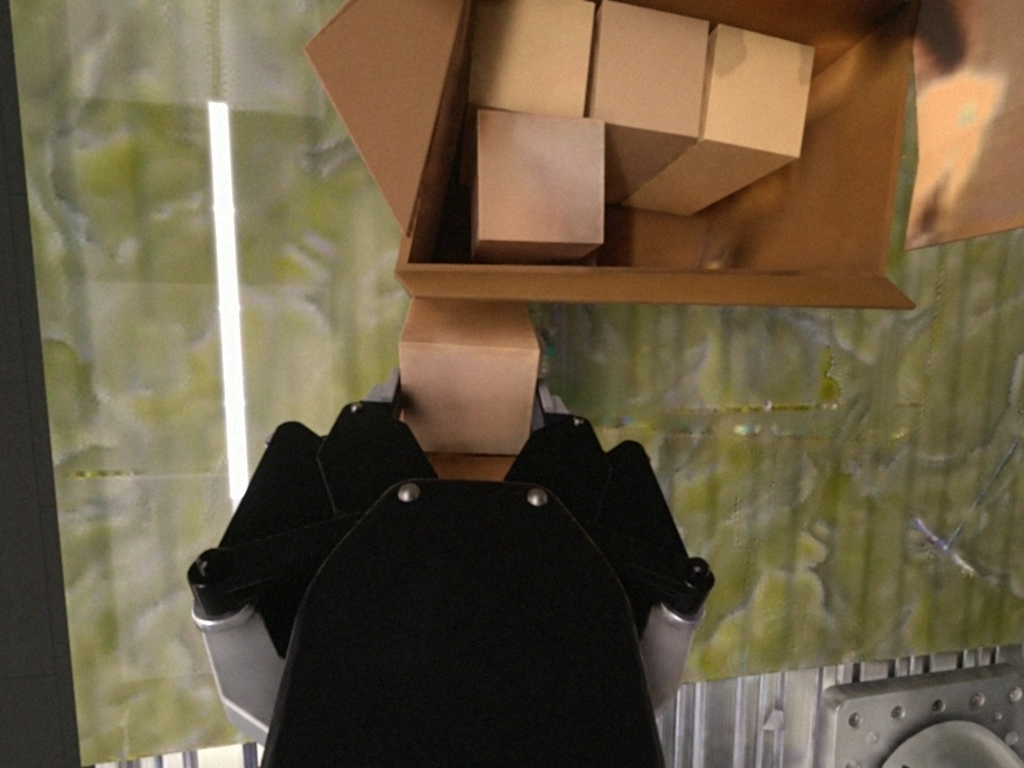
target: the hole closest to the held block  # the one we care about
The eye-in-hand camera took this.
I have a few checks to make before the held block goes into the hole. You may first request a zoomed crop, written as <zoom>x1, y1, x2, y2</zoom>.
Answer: <zoom>340, 250, 600, 510</zoom>
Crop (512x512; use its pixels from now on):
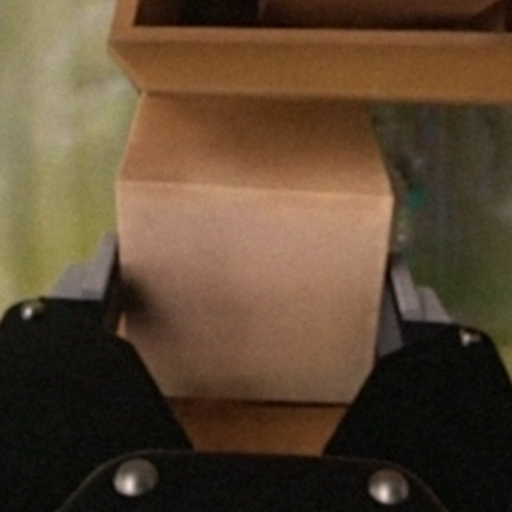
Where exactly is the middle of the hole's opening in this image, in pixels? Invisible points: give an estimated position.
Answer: (251, 347)
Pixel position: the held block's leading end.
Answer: (250, 326)
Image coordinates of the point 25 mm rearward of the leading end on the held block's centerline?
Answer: (255, 247)
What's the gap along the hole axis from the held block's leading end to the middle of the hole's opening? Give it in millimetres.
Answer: 9.1 mm
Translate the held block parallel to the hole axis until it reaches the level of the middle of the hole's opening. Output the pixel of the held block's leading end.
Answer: (249, 356)
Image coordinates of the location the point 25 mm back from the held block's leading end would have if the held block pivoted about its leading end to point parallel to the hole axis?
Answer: (255, 240)
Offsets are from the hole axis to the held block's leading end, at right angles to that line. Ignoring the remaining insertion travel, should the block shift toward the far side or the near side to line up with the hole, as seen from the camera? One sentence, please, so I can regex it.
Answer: It should shift toward the far side.
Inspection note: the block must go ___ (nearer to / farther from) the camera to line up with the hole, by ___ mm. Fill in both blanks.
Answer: Farther from, 4.9 mm
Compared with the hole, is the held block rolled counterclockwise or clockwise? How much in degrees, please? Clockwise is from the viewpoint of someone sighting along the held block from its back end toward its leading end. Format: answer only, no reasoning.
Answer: clockwise, 3°
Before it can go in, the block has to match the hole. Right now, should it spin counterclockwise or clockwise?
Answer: counterclockwise
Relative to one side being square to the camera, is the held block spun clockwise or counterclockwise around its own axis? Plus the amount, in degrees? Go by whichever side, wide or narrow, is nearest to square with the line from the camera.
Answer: counterclockwise, 1°
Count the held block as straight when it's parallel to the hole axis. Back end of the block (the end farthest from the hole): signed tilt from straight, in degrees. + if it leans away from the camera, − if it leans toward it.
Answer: -9°
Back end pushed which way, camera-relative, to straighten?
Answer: Away from the camera.
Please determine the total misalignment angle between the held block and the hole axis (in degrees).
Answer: 9°
